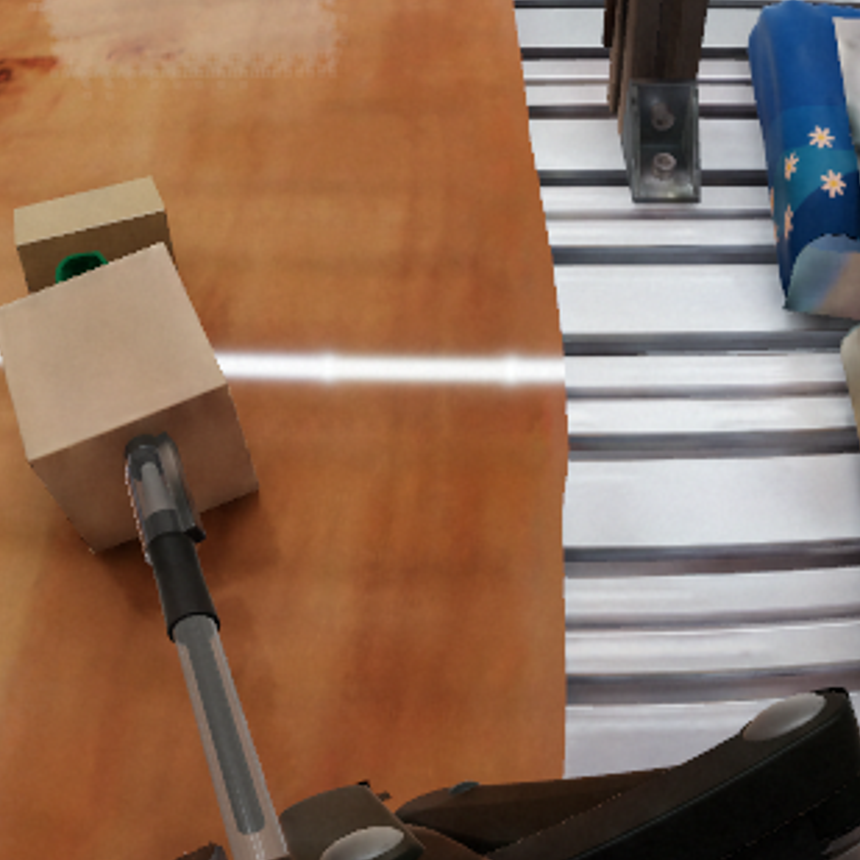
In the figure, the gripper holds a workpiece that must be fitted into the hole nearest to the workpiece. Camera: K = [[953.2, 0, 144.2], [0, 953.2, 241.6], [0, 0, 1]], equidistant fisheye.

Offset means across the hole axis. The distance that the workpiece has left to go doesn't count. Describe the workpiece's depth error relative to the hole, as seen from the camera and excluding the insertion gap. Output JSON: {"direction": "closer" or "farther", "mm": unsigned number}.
{"direction": "farther", "mm": 6.9}

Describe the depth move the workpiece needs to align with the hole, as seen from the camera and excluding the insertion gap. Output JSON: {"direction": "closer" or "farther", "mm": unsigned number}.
{"direction": "closer", "mm": 6.9}

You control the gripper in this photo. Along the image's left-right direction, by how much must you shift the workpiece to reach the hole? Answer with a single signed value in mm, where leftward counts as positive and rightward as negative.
+7.6 mm

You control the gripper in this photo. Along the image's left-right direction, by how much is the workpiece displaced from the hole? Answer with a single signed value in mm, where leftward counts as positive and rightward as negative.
-7.6 mm
